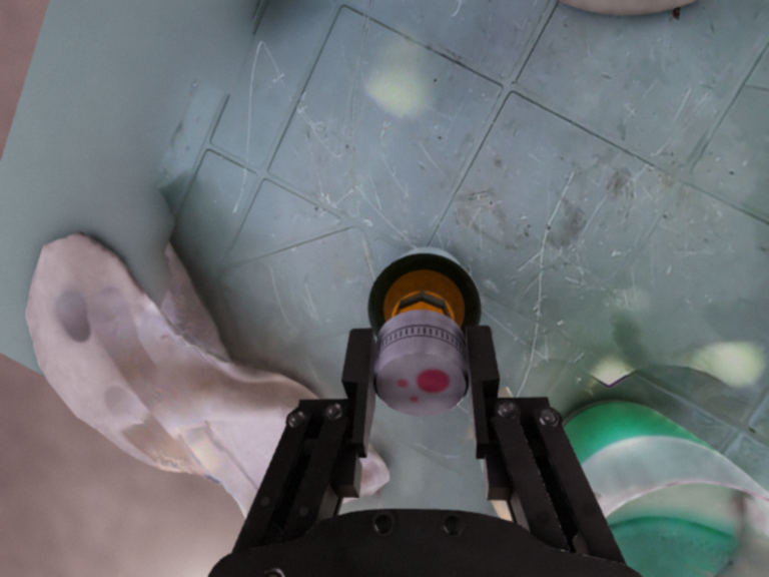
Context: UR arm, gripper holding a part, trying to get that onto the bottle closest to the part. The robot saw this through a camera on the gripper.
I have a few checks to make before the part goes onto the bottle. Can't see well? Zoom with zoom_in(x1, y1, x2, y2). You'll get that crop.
zoom_in(330, 260, 510, 440)
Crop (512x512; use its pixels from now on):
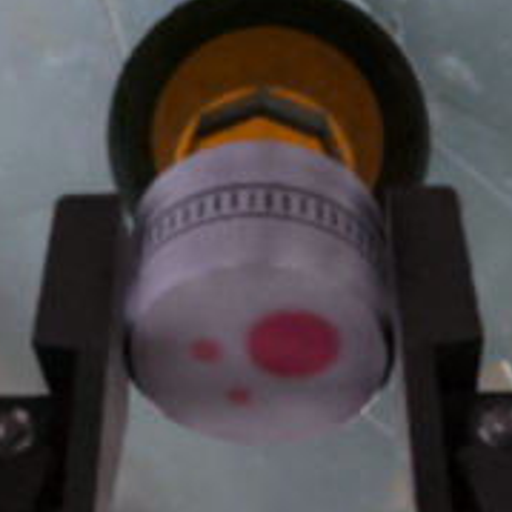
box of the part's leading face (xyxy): [132, 139, 385, 332]
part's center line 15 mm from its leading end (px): (257, 335)
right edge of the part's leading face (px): (385, 242)
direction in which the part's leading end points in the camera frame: [0.07, -0.55, 0.83]
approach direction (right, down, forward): [0.11, -0.14, 0.98]

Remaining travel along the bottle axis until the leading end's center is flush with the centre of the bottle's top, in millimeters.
Hard to tell from nearly end-on: about 9 to 26 mm. A side view would settle it.

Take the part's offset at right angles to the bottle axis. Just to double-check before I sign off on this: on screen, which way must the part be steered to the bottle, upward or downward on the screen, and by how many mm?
Upward, 1.6 mm

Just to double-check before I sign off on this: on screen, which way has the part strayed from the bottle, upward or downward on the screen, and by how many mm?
Downward, 1.6 mm

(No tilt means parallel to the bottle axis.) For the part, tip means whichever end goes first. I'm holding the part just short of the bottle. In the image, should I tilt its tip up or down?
Down

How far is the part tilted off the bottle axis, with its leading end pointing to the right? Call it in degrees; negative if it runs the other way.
-2
